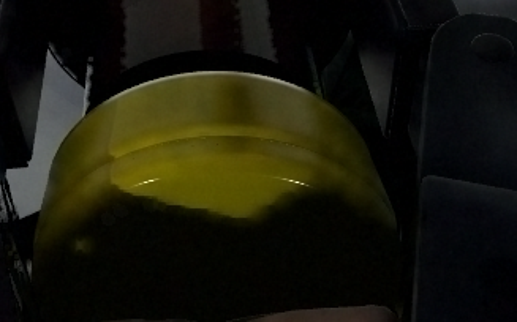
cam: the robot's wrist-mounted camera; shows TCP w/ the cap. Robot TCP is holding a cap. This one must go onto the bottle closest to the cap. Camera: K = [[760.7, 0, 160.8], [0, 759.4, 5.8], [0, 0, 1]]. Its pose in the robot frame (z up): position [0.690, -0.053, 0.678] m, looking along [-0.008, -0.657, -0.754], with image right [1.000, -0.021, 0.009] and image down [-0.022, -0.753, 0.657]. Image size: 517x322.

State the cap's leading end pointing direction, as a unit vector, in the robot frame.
[0.00, -0.13, -0.99]
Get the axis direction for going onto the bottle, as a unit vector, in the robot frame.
[0.00, 0.00, -1.00]
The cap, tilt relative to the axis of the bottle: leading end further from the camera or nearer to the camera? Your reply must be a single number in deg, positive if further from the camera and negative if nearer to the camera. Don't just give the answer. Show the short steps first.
If it were straight, the cap would be seen about 55° from end-on
It's seen about 48° from end-on
Its back end leans 55 - 48 = 7° nearer to the camera, so its leading end points further from the camera
Answer: 7
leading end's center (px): (210, 198)
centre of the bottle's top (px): (204, 137)
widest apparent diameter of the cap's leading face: 327 px
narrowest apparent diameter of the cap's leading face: 227 px
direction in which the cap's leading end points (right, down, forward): [0.00, -0.55, 0.83]
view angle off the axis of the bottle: 51 degrees
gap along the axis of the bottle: 10.0 mm
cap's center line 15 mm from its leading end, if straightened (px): (218, 317)
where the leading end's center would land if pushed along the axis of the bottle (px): (206, 133)
